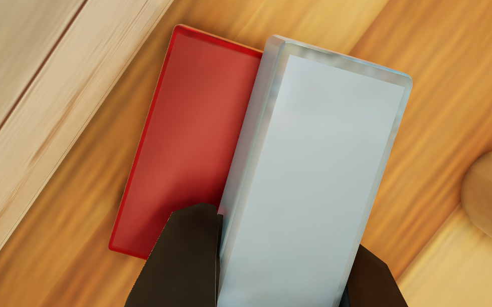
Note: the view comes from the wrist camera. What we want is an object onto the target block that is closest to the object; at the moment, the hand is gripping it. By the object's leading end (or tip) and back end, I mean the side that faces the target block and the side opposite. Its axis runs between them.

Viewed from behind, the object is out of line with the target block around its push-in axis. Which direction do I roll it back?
Clockwise
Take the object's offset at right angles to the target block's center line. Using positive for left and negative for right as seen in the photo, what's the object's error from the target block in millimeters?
-23 mm
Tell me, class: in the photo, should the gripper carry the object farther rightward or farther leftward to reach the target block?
It should carry it farther leftward.
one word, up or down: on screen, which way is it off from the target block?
down
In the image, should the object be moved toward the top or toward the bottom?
Top
